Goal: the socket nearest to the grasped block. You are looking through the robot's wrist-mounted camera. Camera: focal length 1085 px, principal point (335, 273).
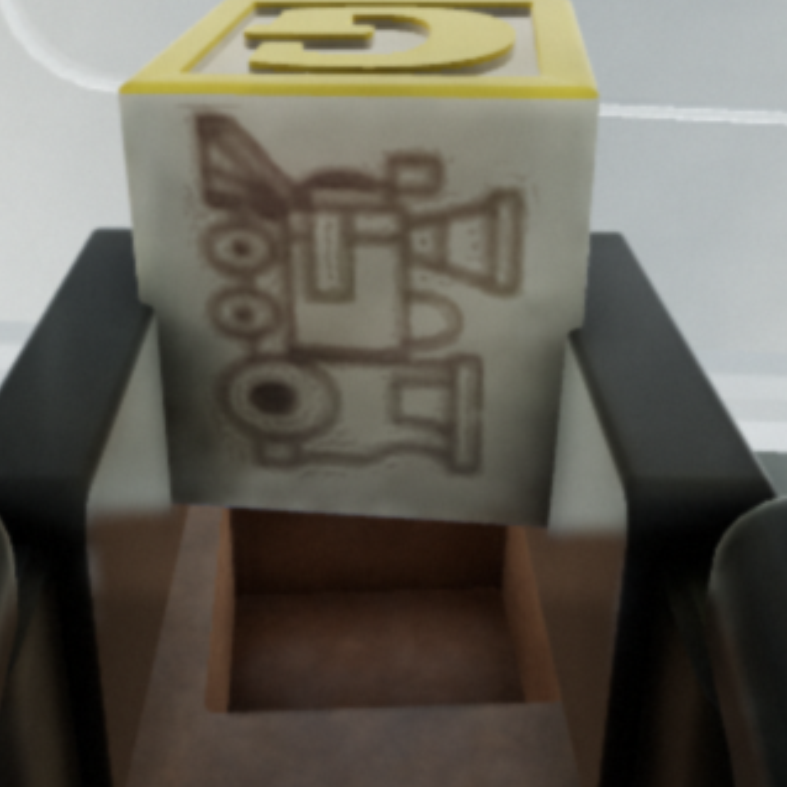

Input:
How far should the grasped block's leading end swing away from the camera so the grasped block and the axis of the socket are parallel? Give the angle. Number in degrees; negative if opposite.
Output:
4.3

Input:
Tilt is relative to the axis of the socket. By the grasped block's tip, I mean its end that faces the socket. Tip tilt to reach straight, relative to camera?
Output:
4.3° away from the camera.

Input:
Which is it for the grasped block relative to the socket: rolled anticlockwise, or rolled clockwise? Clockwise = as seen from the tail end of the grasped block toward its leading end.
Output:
clockwise

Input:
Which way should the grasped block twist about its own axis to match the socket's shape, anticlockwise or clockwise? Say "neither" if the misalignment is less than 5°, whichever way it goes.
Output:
anticlockwise

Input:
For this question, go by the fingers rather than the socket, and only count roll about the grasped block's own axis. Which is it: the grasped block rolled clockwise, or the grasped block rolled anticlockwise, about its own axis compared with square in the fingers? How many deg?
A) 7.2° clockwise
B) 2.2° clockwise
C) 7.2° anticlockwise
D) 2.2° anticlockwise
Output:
A

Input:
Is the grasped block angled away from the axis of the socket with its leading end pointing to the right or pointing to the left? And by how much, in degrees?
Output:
right, 1.2°

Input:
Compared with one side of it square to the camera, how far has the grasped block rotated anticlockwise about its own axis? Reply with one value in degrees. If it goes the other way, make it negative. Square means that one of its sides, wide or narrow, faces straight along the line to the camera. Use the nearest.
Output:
-6.0

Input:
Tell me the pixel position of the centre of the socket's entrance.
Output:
(379, 566)

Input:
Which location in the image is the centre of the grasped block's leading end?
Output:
(379, 408)

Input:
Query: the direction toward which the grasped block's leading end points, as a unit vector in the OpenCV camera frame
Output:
[0.02, 0.91, 0.42]

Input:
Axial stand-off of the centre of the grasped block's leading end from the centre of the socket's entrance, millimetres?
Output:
18 mm

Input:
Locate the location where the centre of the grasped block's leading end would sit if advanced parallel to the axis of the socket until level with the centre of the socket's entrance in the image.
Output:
(377, 571)

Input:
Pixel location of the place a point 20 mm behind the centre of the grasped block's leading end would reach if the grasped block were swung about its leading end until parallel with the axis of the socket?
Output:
(383, 182)

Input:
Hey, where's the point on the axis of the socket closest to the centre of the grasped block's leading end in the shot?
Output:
(382, 404)
